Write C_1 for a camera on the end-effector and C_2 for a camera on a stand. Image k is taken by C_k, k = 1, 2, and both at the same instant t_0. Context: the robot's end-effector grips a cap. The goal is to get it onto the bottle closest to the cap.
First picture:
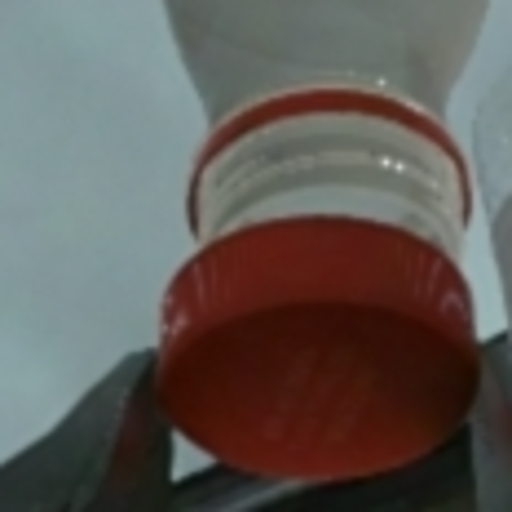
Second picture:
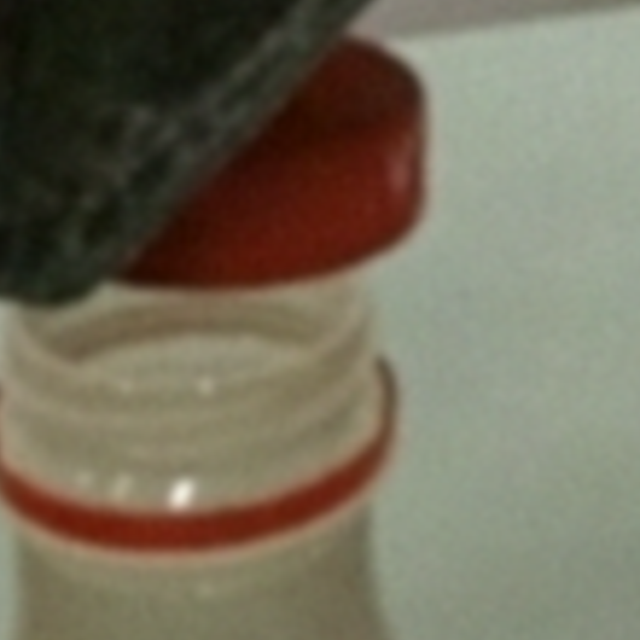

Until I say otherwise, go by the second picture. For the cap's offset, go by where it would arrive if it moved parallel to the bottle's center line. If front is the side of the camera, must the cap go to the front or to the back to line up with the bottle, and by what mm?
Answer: To the front, 1.3 mm.
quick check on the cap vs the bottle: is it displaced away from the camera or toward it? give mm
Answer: away from the camera, 1.3 mm
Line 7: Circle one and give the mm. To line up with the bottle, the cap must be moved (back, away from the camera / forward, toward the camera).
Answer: Forward, toward the camera, 1.3 mm
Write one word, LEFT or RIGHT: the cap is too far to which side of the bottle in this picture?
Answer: RIGHT
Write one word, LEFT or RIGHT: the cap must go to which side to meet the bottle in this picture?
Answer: LEFT
